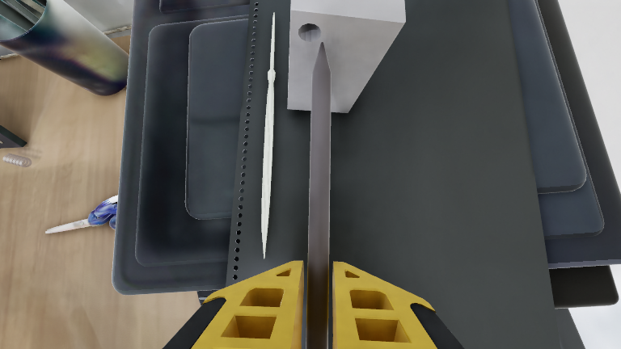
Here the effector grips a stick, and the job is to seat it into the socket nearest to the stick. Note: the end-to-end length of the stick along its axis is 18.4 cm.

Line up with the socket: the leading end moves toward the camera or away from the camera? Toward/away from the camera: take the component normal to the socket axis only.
toward

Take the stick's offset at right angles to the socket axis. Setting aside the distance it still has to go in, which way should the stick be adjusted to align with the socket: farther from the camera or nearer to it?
Nearer

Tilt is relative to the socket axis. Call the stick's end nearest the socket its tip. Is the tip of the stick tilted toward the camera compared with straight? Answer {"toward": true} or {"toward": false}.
{"toward": true}

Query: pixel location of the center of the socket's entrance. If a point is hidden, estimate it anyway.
[309, 33]

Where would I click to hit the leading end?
[322, 42]

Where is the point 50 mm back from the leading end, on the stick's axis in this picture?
[320, 155]

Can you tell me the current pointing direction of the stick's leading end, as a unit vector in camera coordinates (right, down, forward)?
[0.02, -0.99, 0.10]

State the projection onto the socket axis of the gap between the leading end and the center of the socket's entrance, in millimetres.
2 mm

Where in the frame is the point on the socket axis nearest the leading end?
[309, 37]

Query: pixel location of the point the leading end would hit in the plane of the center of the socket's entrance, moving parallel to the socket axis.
[322, 37]

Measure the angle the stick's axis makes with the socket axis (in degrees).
4°

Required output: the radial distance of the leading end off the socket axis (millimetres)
6 mm
